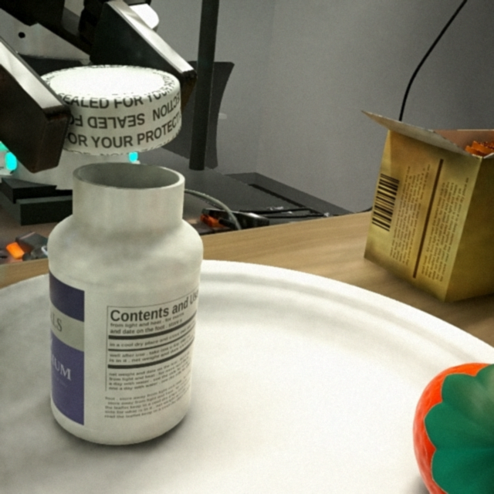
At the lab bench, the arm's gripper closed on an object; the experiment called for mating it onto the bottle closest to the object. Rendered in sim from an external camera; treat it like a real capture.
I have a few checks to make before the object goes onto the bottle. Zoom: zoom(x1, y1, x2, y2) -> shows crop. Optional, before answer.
zoom(0, 20, 230, 250)
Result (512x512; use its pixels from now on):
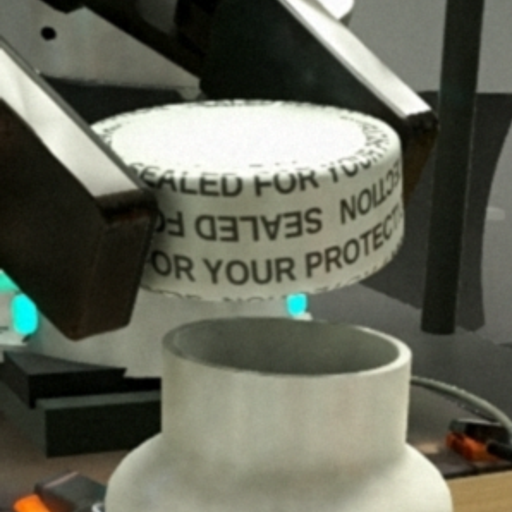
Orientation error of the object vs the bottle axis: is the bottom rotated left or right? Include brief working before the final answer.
Bottom at (250, 252)
10 mm back along its center line: (243, 175)
If it were straight, that would be at (252, 173)
The difference has a component of 8.3 px left
At about 8.16 px/mm, that's 8.3 / 8.16 = 1.0 mm
Its upper end leans asin(1.0 / 10) = 6° that way, so its bottom points right
Final answer: Right
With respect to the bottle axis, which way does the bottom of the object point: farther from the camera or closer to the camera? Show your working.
If it were straight, the object would be seen about 79° from end-on
It's seen about 72° from end-on
Its upper end leans 79 - 72 = 7° closer to the camera, so its bottom points farther from the camera
Final answer: Farther
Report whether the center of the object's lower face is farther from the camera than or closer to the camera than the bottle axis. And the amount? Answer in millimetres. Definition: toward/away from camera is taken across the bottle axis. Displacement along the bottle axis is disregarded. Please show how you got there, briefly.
Bottom at (250, 252), bottle at (289, 343)
Gap along the axis ≈ 11.0 mm
Pushed straight on, it lands at (248, 334)
Its miss has a component of 6.9 px farther from the camera
Scale that way ≈ 1.89 px/mm
Offset = 6.9 / 1.89 = 3.7 mm
Final answer: Farther, 3.7 mm
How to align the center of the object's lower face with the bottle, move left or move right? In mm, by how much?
Right, 5.2 mm
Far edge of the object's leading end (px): (251, 208)
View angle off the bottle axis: 75°
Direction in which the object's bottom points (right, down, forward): [-0.03, 0.87, 0.50]
